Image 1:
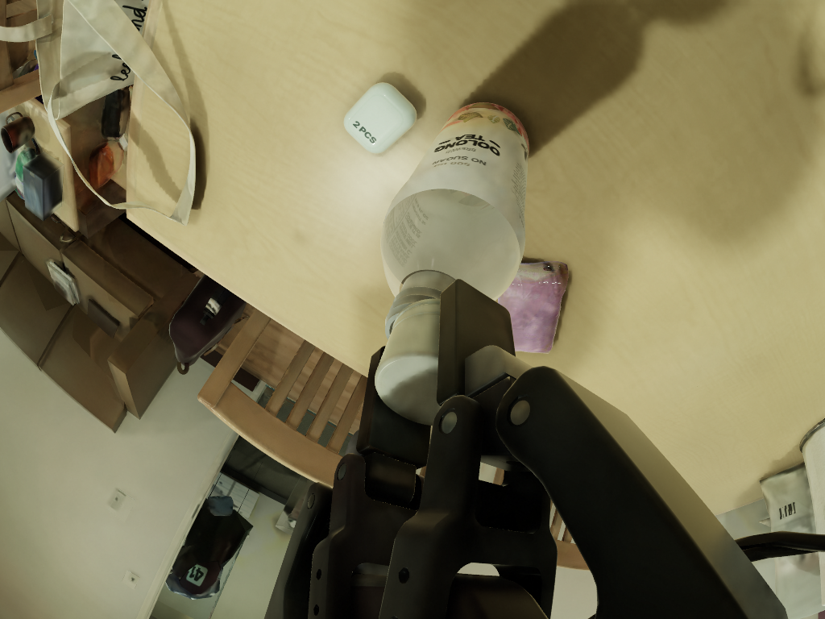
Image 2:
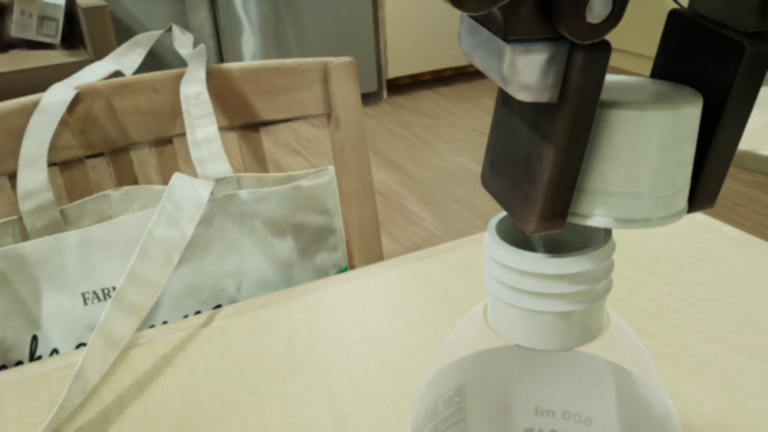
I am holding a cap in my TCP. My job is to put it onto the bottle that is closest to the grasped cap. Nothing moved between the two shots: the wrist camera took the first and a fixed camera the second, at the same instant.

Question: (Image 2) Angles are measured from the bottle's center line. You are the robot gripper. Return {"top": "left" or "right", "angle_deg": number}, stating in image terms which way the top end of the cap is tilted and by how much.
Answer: {"top": "right", "angle_deg": 4}

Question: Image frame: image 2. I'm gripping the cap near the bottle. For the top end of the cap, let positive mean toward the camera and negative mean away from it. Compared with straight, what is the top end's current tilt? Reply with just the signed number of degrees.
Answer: -5

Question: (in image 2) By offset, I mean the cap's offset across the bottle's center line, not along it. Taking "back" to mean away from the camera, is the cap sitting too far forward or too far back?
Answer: too far back

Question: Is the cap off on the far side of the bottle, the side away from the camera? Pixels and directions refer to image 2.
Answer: Yes

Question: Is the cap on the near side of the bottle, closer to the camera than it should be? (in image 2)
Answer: No

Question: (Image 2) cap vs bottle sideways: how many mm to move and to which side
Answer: 10 mm, left

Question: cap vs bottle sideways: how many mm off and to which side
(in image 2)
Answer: 10 mm, right

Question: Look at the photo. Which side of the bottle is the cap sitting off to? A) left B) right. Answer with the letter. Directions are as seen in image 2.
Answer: B
